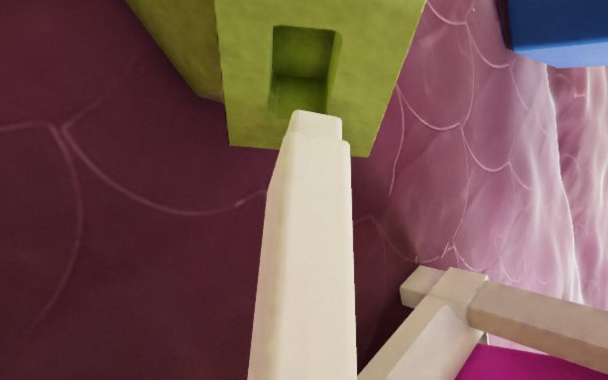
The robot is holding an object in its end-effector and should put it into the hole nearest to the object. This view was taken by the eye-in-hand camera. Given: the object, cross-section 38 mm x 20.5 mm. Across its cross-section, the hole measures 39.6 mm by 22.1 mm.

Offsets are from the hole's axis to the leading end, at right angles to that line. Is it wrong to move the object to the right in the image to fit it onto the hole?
Yes
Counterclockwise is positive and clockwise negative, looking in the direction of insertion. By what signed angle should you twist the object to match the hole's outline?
+8°
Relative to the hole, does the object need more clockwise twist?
No.
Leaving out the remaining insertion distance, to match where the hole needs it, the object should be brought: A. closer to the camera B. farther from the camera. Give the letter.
A
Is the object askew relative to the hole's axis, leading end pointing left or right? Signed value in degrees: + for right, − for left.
0
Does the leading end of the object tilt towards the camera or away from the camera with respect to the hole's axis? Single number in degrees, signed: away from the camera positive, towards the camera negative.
1
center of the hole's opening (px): (300, 79)
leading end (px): (306, 146)
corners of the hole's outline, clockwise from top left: (267, 23), (344, 31), (326, 122), (266, 117)
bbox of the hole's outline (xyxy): [266, 23, 344, 122]
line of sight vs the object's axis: 51°
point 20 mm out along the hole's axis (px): (297, 126)
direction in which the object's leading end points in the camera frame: [0.06, -0.83, 0.56]
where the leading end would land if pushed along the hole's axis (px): (307, 119)
